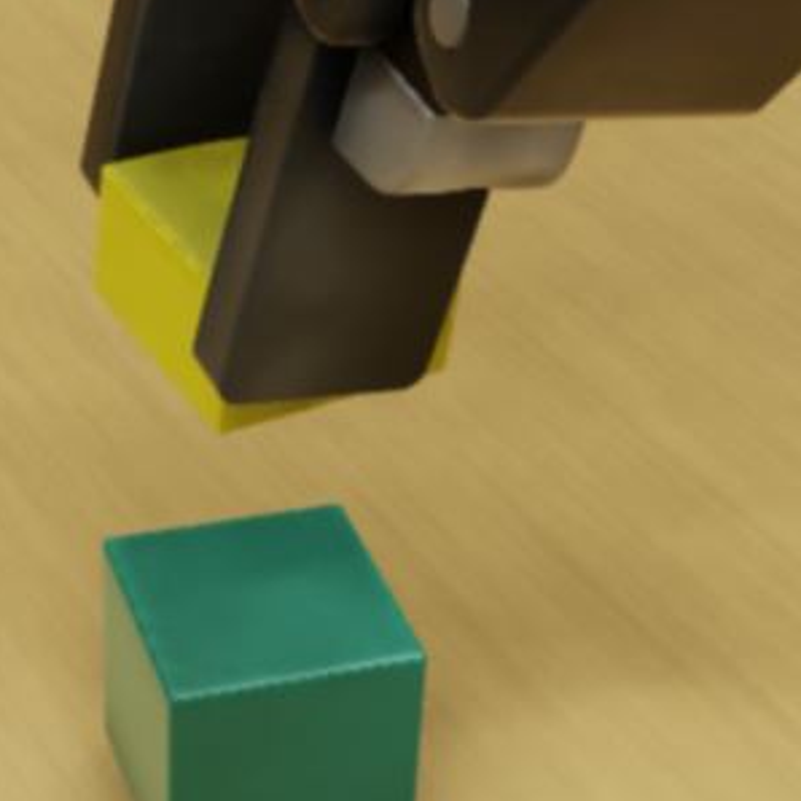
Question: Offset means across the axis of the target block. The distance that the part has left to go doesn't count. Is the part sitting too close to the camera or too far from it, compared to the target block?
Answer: Too far

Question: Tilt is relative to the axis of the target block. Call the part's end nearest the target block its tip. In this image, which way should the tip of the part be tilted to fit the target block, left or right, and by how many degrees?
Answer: Right, 4 degrees

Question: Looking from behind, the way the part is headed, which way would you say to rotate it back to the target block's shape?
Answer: Clockwise.

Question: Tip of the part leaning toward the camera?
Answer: No
